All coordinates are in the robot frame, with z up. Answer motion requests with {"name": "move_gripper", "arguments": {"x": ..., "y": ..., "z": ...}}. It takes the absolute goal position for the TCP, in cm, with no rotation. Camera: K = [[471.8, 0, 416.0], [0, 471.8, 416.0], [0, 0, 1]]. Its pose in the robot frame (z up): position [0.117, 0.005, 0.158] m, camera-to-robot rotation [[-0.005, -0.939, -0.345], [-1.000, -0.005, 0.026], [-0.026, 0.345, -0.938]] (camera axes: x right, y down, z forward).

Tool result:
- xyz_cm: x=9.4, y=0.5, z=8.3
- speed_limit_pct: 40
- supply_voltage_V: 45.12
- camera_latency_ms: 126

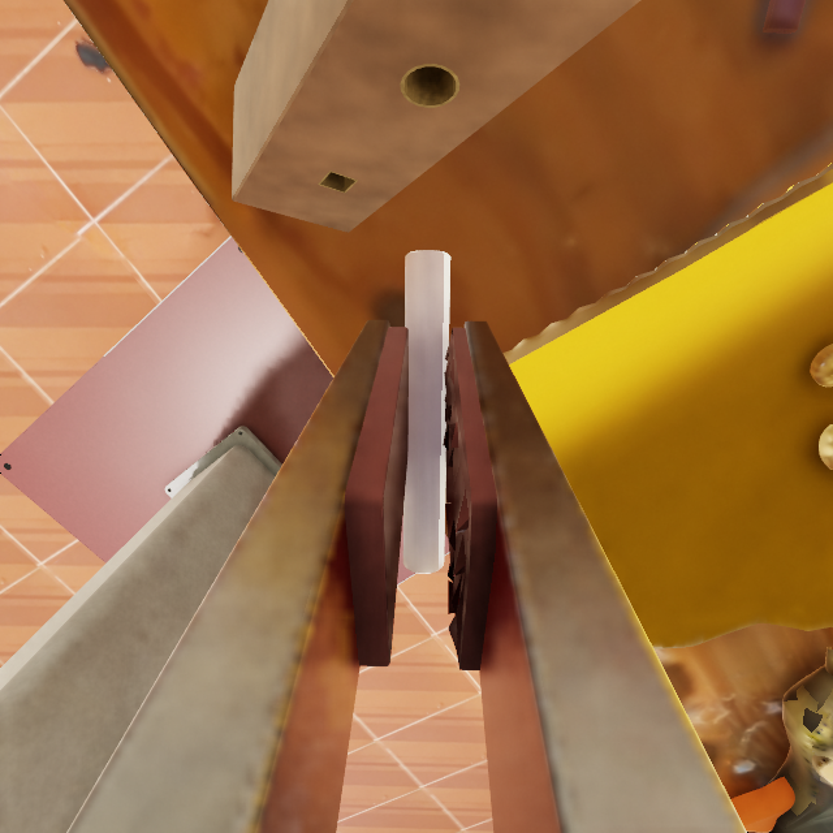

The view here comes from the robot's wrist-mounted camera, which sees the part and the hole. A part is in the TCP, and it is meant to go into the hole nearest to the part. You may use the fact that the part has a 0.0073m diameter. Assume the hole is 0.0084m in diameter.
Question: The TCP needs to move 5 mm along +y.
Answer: {"name": "move_gripper", "arguments": {"x": 9.4, "y": 1.0, "z": 8.3}}
